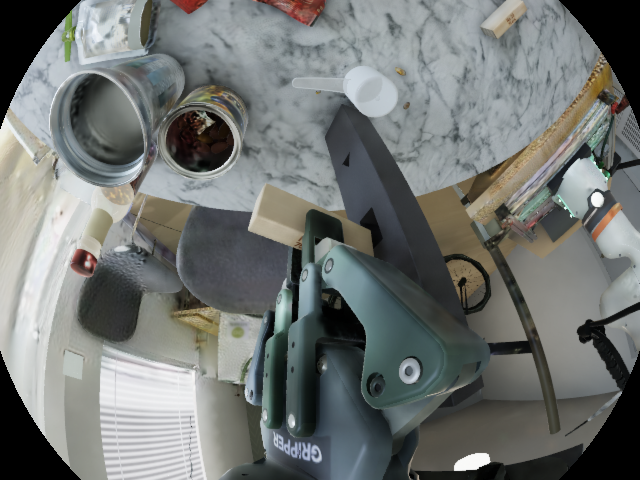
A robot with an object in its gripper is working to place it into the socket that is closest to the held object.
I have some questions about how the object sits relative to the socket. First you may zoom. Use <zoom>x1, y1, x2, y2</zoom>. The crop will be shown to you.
<zoom>230, 90, 480, 340</zoom>
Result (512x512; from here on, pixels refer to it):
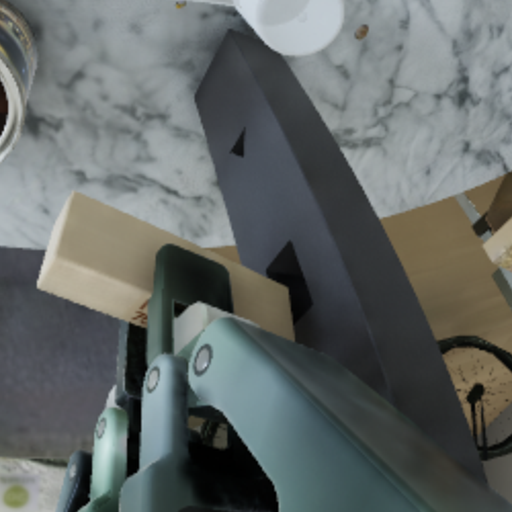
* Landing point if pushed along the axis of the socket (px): (298, 331)
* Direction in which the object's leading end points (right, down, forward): [0.85, 0.34, 0.40]

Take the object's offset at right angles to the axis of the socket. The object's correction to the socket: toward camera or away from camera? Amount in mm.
Away from camera, 10 mm.
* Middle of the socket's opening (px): (287, 286)
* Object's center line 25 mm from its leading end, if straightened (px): (208, 321)
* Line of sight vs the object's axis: 55 deg
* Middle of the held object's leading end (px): (278, 328)
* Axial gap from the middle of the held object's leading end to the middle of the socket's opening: 8 mm
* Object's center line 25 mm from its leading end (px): (213, 302)

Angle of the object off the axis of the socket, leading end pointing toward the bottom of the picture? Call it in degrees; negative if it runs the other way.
13
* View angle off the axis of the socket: 55 deg
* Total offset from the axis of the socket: 18 mm
